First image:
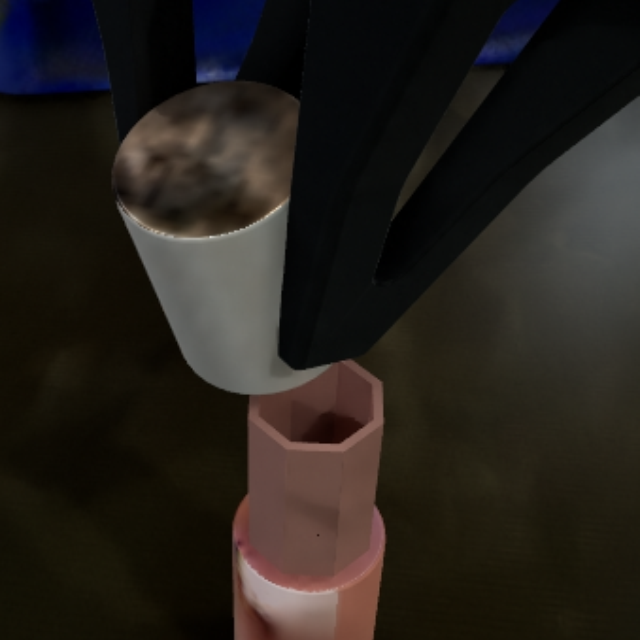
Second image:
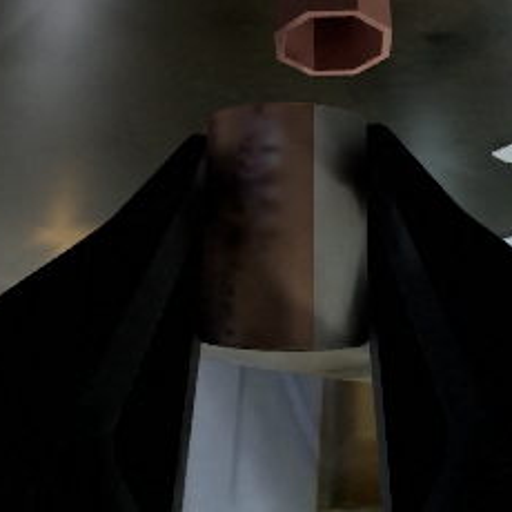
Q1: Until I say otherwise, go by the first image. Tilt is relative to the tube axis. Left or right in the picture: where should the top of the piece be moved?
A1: Right
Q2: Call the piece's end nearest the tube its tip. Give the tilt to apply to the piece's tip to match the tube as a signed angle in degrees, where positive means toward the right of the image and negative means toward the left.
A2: -11°
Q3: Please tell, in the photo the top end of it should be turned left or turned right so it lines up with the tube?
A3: right
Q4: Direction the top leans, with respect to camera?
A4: Toward the camera.
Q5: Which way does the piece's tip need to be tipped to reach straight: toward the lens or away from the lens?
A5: Toward the lens, by 10°.
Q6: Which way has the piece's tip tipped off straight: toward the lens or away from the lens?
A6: Away from the lens, by 10°.
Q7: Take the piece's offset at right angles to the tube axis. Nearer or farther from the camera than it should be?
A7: farther
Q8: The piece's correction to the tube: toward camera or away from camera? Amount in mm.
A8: Toward camera, 3.6 mm.
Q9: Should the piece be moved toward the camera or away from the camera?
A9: toward the camera
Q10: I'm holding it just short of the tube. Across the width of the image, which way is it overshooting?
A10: To the left.
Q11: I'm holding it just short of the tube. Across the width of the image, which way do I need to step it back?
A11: To the right.
